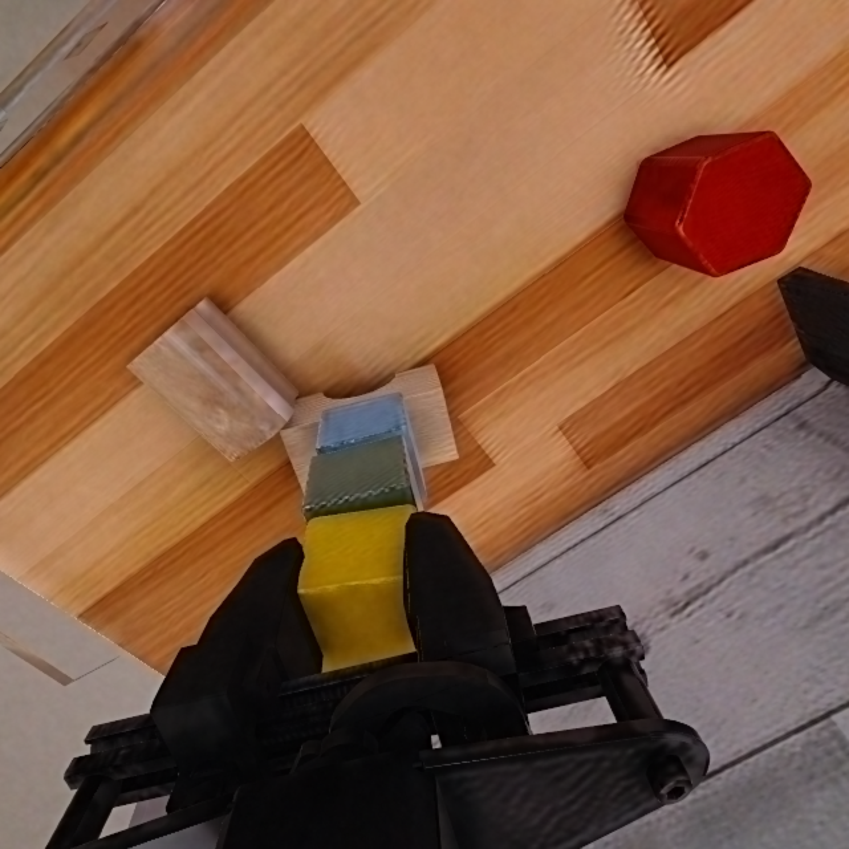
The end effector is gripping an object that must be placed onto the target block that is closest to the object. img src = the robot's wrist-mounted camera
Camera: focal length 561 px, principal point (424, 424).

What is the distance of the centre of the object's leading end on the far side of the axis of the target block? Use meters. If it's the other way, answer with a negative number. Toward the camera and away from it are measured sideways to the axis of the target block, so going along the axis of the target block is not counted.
0.0037
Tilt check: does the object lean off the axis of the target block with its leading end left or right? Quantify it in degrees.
right, 1 degree
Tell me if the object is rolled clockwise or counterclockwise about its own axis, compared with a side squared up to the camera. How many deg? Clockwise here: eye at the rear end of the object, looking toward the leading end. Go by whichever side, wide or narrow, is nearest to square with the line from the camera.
counterclockwise, 10 degrees
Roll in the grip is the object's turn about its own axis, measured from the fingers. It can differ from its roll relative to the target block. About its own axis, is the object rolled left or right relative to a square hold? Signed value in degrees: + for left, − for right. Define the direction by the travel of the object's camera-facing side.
-6
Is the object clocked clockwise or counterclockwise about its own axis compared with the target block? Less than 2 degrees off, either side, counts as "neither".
clockwise
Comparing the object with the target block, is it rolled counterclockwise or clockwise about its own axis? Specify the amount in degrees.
clockwise, 6 degrees
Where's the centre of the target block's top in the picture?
(370, 540)
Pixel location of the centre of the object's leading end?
(370, 553)
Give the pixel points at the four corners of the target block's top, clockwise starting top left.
(299, 509), (410, 481), (435, 568), (332, 593)
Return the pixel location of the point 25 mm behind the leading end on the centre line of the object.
(368, 621)
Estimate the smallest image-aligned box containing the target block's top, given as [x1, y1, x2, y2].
[299, 481, 435, 593]
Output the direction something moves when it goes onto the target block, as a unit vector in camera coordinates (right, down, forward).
[-0.10, -0.43, 0.90]
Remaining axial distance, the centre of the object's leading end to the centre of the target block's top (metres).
0.0012 m
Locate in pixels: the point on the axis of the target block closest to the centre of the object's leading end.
(370, 542)
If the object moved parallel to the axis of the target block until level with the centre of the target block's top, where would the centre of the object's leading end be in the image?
(370, 551)
